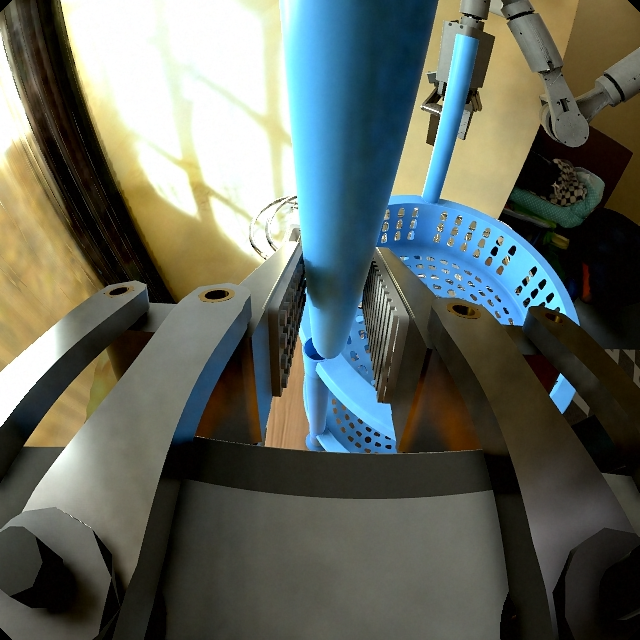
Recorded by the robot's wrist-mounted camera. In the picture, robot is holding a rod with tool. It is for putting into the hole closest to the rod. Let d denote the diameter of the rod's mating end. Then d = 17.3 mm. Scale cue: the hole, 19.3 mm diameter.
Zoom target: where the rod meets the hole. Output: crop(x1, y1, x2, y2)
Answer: crop(250, 250, 400, 400)
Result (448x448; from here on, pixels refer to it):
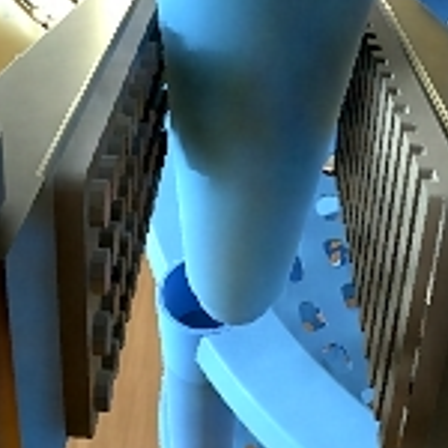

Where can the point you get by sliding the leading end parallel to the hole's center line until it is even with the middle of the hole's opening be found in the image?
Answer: (233, 318)

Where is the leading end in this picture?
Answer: (235, 288)

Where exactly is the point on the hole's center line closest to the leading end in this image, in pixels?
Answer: (204, 262)

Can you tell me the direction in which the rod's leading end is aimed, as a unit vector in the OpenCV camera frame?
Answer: [0.00, 0.33, 0.94]

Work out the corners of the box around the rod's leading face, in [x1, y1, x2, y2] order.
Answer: [197, 251, 274, 326]

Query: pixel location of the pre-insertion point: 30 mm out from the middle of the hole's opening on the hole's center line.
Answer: (204, 223)

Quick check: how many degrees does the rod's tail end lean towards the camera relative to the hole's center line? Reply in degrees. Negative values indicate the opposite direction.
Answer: 15

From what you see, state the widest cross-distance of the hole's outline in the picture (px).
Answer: 81

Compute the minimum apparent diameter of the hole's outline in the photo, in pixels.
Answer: 71

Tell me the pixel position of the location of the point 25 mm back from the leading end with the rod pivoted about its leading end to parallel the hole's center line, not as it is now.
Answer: (240, 226)

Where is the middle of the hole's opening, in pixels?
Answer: (203, 292)

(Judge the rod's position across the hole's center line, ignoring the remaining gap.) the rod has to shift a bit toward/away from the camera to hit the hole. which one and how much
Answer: away, 7 mm

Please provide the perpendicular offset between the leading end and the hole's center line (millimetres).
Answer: 10
